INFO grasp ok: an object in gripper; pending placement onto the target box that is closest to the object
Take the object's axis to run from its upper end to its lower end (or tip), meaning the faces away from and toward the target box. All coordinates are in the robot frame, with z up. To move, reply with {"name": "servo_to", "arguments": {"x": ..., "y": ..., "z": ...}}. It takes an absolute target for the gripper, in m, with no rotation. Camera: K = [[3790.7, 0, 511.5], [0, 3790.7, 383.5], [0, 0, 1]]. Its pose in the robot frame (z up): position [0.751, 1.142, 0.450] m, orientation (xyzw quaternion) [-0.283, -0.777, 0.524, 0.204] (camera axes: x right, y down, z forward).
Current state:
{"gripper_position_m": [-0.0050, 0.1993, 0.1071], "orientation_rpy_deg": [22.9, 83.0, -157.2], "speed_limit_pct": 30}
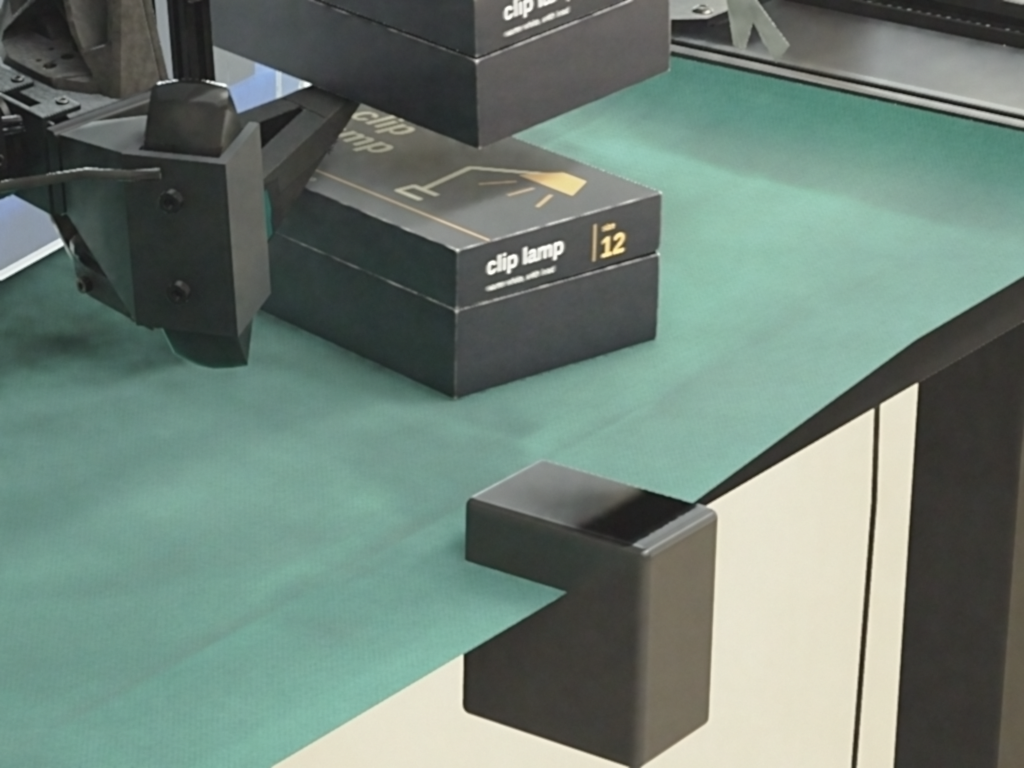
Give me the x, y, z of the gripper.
[-0.0050, 0.1993, 0.1071]
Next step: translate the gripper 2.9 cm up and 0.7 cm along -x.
{"name": "servo_to", "arguments": {"x": -0.0120, "y": 0.1993, "z": 0.1361}}
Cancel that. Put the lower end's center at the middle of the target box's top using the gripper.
{"name": "servo_to", "arguments": {"x": 0.0091, "y": 0.2144, "z": 0.0754}}
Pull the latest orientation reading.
[22.9, 83.0, -157.2]
